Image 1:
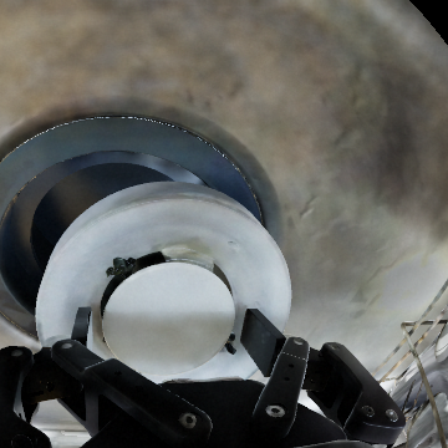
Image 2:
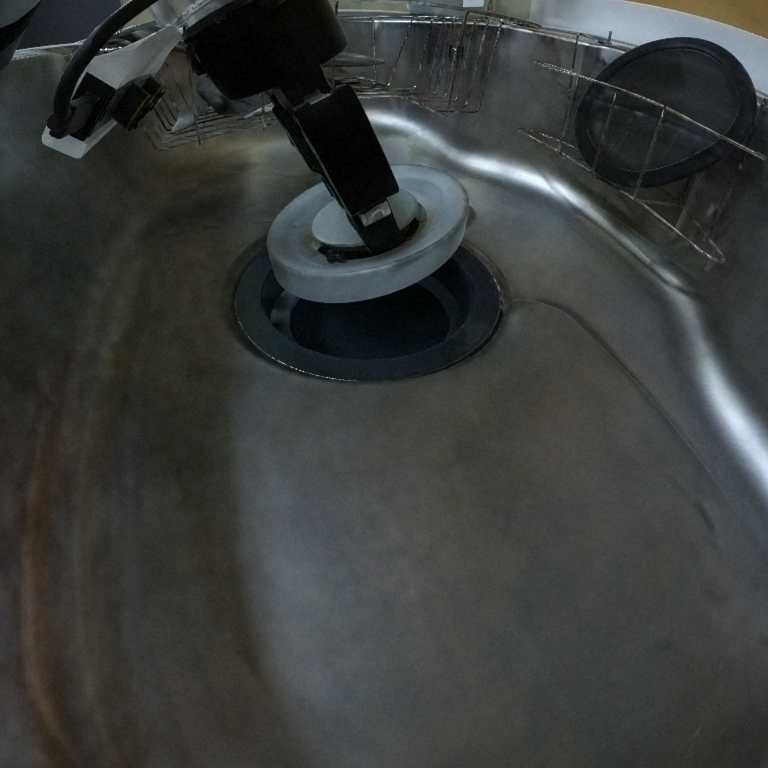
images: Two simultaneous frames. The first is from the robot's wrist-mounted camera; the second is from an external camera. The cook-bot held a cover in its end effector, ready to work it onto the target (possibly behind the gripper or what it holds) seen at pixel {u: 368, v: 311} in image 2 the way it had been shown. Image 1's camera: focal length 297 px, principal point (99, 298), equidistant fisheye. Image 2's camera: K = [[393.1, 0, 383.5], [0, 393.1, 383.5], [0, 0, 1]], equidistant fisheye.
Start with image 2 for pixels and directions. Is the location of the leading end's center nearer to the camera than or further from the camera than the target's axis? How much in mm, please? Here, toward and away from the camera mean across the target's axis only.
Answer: 28.9 mm further
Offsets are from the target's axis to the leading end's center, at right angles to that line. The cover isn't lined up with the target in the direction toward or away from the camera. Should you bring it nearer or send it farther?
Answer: Nearer
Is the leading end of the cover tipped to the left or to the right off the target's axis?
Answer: right
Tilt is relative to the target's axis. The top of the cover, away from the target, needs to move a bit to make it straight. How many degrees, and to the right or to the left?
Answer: 14° to the right
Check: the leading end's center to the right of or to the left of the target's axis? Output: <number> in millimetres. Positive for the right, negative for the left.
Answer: -3.3
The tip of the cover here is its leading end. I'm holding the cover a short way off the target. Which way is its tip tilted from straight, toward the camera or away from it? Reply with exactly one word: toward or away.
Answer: away
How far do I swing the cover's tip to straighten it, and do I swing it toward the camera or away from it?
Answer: 6°, toward the camera
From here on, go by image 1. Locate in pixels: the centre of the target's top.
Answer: (117, 244)
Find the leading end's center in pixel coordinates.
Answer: (167, 307)
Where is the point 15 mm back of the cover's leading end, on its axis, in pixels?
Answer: (172, 322)
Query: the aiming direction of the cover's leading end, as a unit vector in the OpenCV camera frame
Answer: [0.03, -0.50, 0.86]
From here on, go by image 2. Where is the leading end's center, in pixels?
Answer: (365, 231)
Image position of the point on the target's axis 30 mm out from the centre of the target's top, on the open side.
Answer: (369, 278)
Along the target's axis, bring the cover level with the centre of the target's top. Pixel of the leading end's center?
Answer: (364, 288)
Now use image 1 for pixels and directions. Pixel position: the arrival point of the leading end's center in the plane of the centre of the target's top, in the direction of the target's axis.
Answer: (156, 253)
